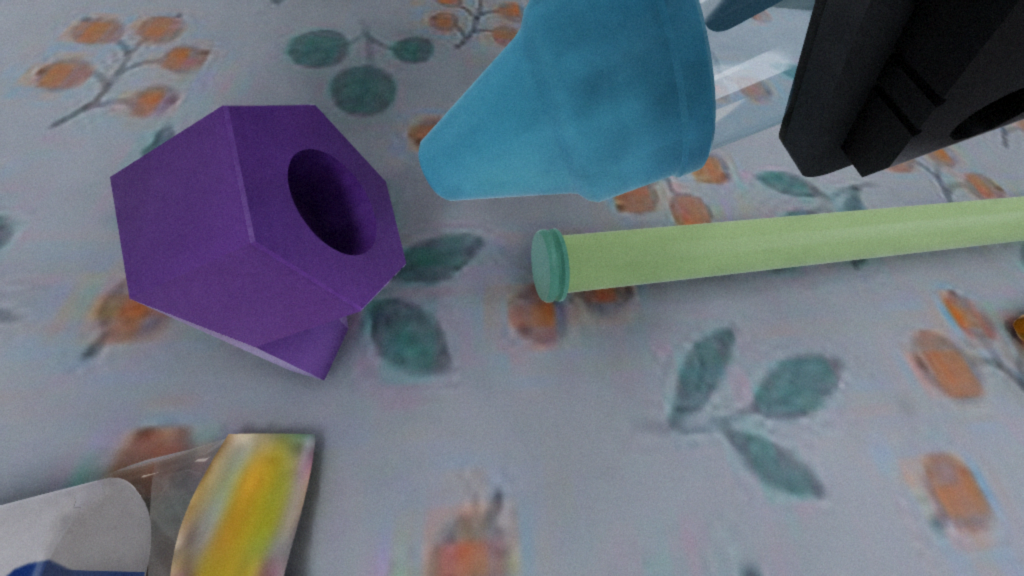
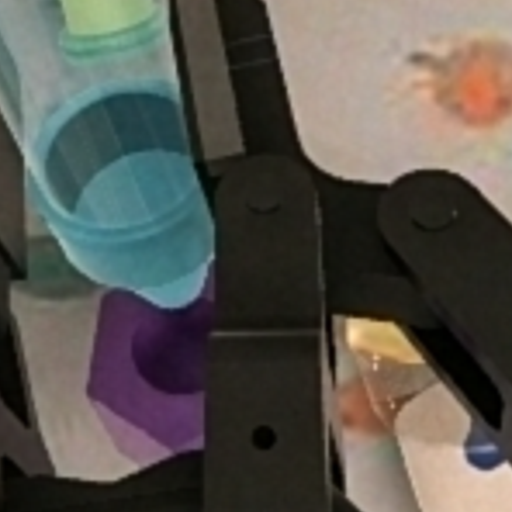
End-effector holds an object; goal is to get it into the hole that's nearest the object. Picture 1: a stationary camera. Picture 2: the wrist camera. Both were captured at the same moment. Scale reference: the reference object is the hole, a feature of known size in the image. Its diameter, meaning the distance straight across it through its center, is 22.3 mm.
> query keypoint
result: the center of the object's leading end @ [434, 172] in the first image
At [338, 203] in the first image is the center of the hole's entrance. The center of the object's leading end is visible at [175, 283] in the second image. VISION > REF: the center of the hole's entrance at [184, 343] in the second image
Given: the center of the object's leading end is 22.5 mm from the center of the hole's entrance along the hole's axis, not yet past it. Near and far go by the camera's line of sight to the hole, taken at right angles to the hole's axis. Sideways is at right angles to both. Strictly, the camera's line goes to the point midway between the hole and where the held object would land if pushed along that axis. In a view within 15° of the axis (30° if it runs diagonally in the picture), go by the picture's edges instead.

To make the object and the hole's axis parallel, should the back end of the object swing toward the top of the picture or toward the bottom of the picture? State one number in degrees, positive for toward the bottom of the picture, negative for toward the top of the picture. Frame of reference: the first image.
+1
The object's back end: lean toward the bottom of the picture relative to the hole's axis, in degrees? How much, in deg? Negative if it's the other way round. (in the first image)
-1
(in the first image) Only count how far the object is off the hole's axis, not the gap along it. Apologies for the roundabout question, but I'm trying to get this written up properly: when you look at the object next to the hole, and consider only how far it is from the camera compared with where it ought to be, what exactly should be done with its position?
Move it farther from the camera
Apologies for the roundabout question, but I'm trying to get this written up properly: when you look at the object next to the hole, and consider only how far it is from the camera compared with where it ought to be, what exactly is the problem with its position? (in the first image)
It's too close to the camera
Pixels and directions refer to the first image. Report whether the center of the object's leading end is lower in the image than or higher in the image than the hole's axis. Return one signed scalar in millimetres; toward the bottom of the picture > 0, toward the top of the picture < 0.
+2.1
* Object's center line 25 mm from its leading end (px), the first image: [562, 112]
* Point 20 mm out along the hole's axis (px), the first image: [420, 165]
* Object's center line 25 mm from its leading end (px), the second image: [146, 211]
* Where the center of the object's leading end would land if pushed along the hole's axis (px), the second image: [195, 339]
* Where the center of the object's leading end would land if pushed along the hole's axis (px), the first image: [339, 214]
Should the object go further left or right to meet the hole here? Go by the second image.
left
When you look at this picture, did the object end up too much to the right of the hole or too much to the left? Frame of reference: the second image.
right
